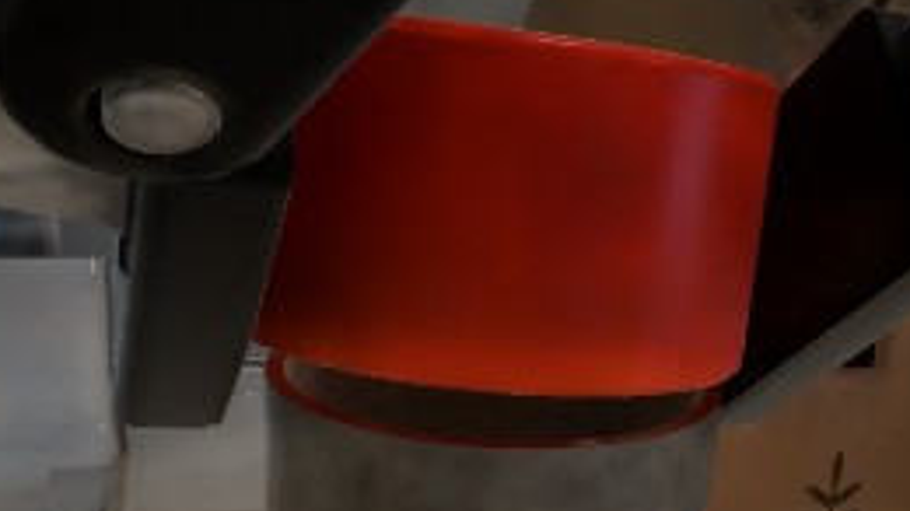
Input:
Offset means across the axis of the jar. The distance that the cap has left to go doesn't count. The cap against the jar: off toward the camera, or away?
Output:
away
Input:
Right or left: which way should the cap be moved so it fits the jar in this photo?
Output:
right
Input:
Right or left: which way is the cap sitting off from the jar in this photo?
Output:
left
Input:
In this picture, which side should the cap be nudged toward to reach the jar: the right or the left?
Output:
It should be nudged toward the right.
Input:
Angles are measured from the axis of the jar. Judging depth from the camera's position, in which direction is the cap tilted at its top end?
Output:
Away from the camera's position
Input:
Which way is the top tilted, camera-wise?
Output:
Away from the camera.
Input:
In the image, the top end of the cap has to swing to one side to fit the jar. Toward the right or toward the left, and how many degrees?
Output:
Toward the left, 1.9°
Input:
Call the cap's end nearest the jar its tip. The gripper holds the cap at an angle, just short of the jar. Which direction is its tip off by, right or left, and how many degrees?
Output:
Left, 1.9 degrees
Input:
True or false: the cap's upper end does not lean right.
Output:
false
